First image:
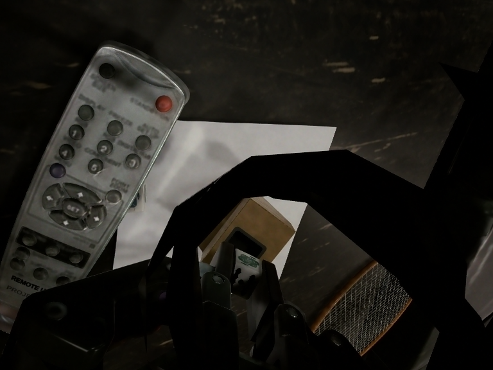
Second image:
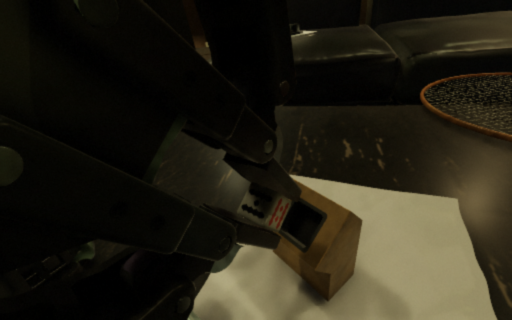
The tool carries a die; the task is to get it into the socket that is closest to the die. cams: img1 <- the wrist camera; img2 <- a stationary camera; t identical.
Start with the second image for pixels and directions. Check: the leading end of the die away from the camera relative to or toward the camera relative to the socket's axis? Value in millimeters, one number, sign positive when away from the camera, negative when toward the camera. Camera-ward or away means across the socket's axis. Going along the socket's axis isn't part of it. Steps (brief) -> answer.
The second image: leading end at (272, 211), socket at (300, 222)
The first image: leading end at (241, 265), socket at (240, 252)
Let g be the gap along the axis, d the offset away from the second image's camera, and s the offset downward in the second image
s ≈ 0.6 mm
In the second image it looks 13.9 mm out along the axis: 0.49 g + 0.87 d = 13.9
In the first image it looks 7.1 mm out along the axis: 0.33 g - 0.81 d - 0.48 s = 7.1
Solving: g = 25.9 mm, d = 1.4 mm
Answer: 1.4
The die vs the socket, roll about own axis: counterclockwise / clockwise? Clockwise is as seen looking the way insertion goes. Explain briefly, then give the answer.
Across its leading end, its midline runs from (265, 226) to (279, 195)
Matched to the socket, that would run from (263, 225) to (281, 197)
So it's rolled about 9° counterclockwise
Answer: counterclockwise
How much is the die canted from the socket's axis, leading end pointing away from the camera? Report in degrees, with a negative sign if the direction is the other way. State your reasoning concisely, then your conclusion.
Leading end at (272, 211)
10 mm back along its center line: (262, 205)
If it were straight, that would be at (260, 205)
The difference has a component of 1.9 px toward the camera
At about 1.76 px/mm, that's 1.9 / 1.76 = 1.1 mm
Its tail end leans asin(1.1 / 10) = 6° that way, so its leading end points away from the camera
Answer: 6
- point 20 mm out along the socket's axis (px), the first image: (241, 264)
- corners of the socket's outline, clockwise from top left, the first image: (237, 229), (263, 248), (243, 273), (217, 255)
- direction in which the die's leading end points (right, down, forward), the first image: [-0.01, -0.27, 0.96]
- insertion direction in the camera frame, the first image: [-0.03, -0.15, 0.99]
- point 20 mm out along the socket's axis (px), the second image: (281, 214)
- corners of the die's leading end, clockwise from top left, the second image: (266, 190), (293, 201), (278, 233), (252, 219)
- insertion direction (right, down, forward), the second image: [0.58, 0.39, 0.72]
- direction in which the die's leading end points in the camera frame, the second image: [0.48, 0.39, 0.78]
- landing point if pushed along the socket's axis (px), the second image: (297, 222)
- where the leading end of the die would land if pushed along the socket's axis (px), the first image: (240, 249)
